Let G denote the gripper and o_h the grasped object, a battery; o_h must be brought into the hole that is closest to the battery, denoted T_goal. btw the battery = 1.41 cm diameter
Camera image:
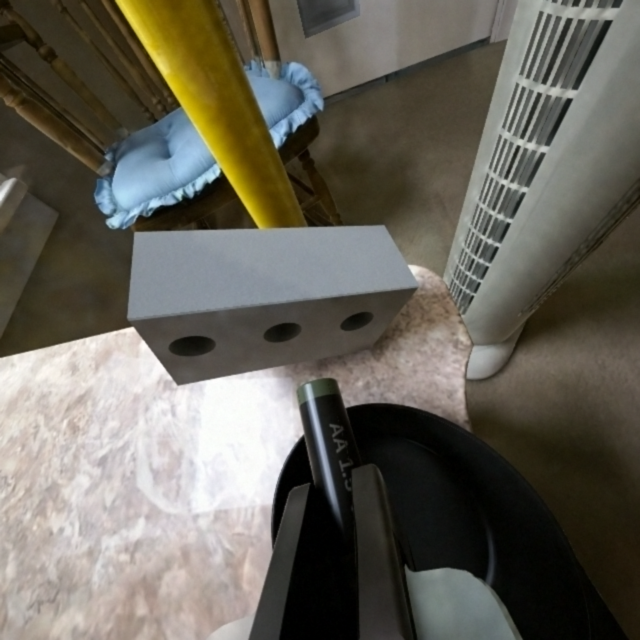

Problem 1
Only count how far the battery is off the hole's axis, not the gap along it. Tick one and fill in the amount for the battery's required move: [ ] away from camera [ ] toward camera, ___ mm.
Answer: Away from camera, 7.1 mm
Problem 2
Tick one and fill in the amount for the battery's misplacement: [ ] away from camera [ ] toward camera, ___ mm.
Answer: Toward camera, 7.1 mm
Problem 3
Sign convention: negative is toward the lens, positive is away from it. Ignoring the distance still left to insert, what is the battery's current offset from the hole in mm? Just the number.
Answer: -7.1
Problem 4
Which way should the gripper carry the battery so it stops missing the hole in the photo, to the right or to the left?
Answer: It should carry it to the left.
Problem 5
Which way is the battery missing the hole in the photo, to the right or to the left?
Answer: It's missing it to the right.
